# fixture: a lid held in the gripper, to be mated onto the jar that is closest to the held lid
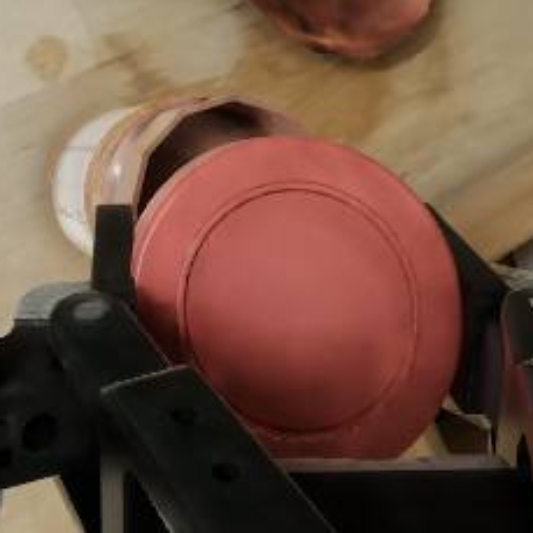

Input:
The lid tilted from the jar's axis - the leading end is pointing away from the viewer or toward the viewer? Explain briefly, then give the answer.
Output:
Leading end at [274, 291]
20 mm back along its center line: [299, 305]
If it were straight, that would be at [327, 311]
The difference has a component of 26.8 px toward the viewer
At about 5.69 px/mm, that's 26.8 / 5.69 = 4.7 mm
Its back end leans asin(4.7 / 20) = 14° that way, so its leading end points away from the viewer
Answer: Away

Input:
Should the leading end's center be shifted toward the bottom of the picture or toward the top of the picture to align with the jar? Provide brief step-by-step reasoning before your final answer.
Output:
Leading end at [274, 291], jar at [238, 206]
Gap along the axis ≈ 29.1 mm
Pushed straight on, it lands at [218, 270]
Its miss has a component of 66.5 px toward the bottom of the picture
Scale that way ≈ 4.64 px/mm
Offset = 66.5 / 4.64 = 14.3 mm
Answer: Up

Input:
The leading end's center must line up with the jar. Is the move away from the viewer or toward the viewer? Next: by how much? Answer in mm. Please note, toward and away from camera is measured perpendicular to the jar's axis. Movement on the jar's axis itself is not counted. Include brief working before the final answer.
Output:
Leading end at [274, 291], jar at [238, 206]
Gap along the axis ≈ 29.1 mm
Pushed straight on, it lands at [218, 270]
Its miss has a component of 5.6 px toward the viewer
Scale that way ≈ 4.26 px/mm
Offset = 5.6 / 4.26 = 1.3 mm
Answer: 1.3 mm away
